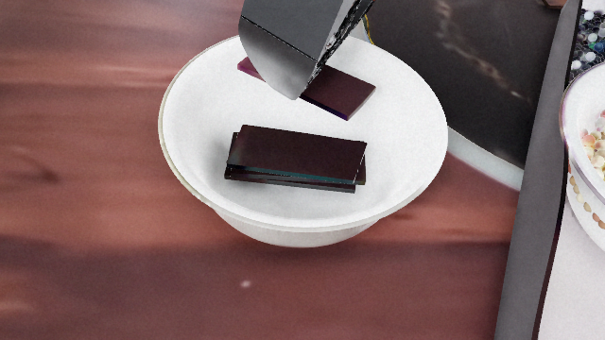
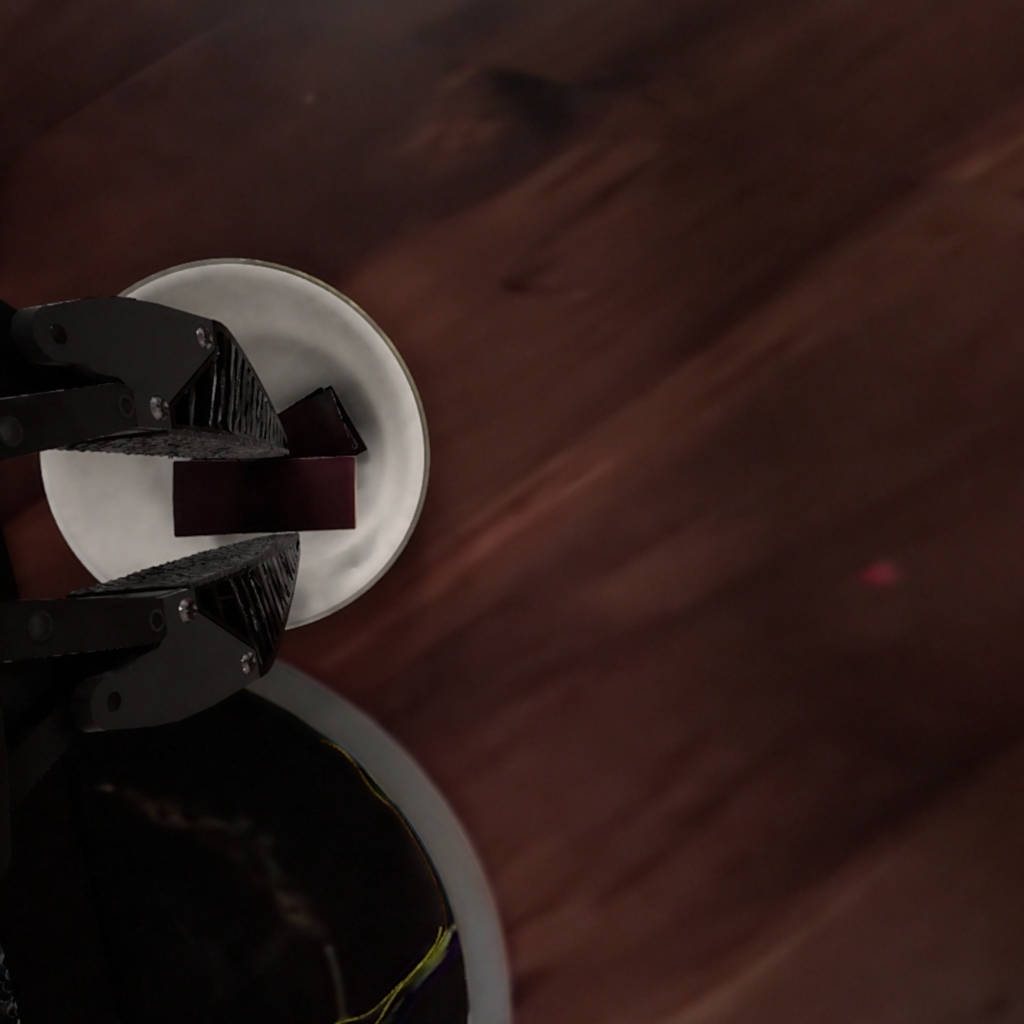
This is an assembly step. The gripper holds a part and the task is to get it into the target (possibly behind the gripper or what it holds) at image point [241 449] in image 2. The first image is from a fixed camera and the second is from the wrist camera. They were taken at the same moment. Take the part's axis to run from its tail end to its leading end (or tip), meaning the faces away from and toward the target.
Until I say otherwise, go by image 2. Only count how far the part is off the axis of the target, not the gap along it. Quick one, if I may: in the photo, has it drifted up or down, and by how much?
Down, 13.6 mm

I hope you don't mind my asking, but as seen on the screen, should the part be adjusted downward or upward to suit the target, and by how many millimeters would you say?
Upward, 13.6 mm

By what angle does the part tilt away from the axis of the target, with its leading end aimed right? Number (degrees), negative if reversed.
0.5

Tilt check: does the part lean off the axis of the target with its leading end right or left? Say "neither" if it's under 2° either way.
neither

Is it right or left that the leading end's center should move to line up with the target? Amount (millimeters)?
left, 8.0 mm

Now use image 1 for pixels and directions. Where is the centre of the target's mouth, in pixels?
[303, 112]

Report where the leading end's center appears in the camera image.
[305, 79]

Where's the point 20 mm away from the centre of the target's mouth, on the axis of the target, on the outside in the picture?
[306, 72]

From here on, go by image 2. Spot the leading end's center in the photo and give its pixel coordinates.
[267, 496]

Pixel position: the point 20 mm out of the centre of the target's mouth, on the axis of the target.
[220, 447]

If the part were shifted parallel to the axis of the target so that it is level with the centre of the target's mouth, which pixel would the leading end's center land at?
[270, 495]

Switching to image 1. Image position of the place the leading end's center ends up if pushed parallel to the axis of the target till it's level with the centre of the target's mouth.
[305, 86]
